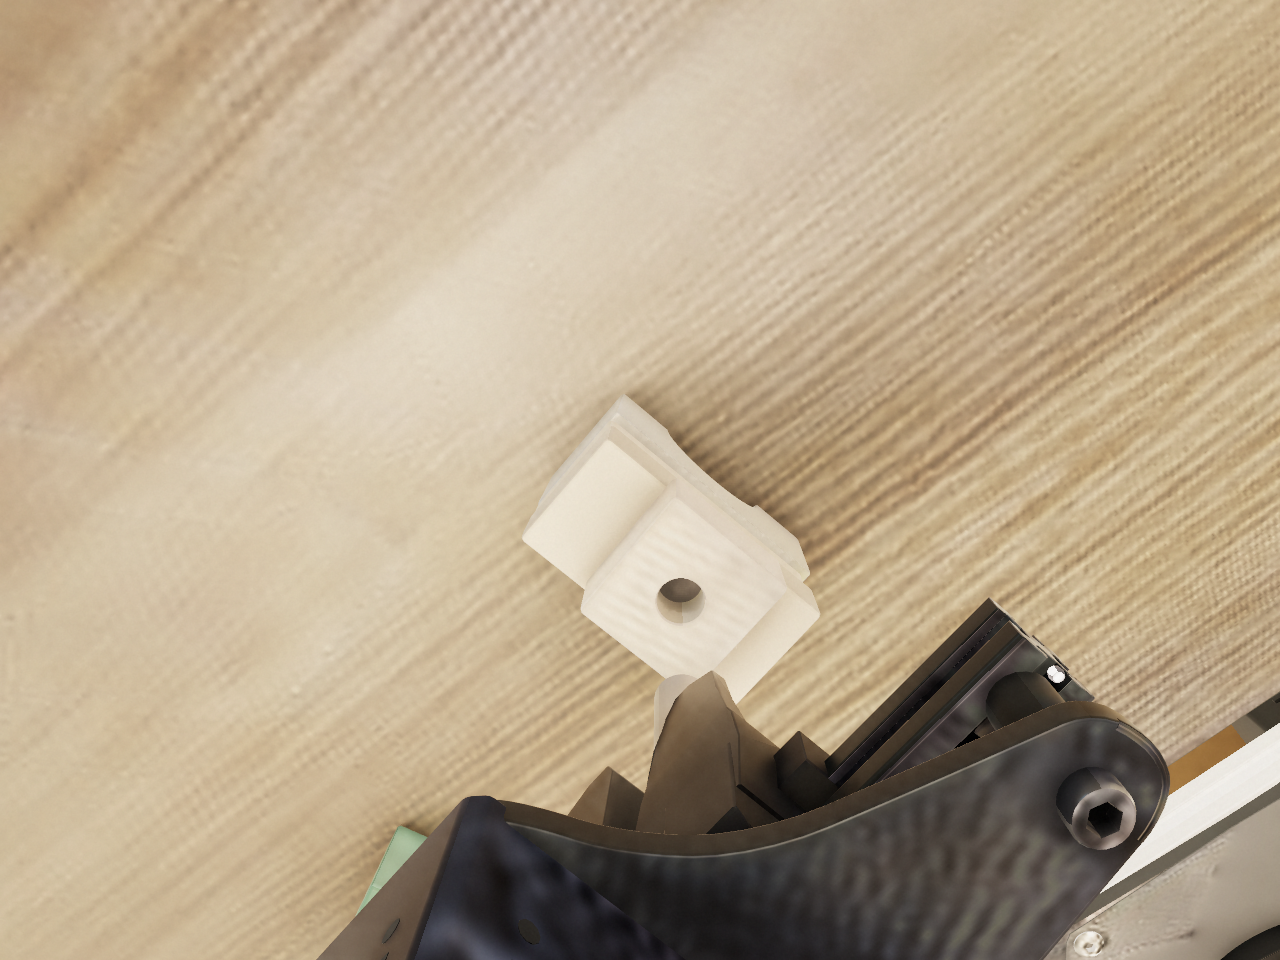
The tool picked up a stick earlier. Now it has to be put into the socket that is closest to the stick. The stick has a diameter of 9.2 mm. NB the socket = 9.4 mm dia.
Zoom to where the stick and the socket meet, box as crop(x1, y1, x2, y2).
crop(550, 530, 800, 780)
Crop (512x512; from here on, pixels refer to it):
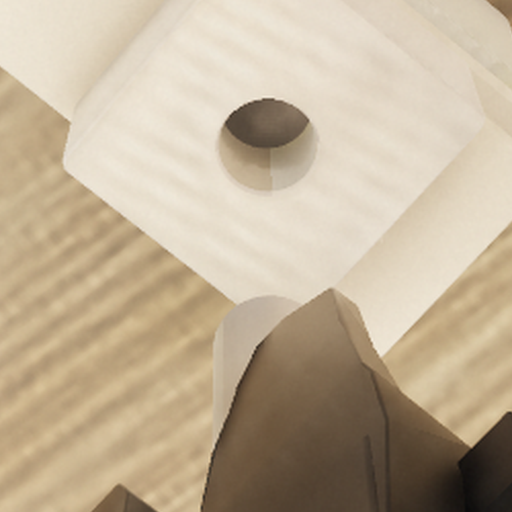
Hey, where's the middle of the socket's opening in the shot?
[267, 148]
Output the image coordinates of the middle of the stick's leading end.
[269, 345]
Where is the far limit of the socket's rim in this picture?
[268, 195]
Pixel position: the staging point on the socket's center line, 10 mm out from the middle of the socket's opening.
[268, 187]
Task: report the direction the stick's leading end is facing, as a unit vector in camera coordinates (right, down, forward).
[0.02, -0.24, 0.97]
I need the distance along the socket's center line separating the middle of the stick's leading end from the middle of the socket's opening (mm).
33.1
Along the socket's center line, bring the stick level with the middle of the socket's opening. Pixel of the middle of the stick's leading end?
[266, 193]
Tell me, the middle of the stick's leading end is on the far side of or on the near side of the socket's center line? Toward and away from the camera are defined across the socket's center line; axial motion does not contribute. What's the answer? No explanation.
far side
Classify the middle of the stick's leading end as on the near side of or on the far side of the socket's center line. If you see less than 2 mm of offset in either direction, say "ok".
far side
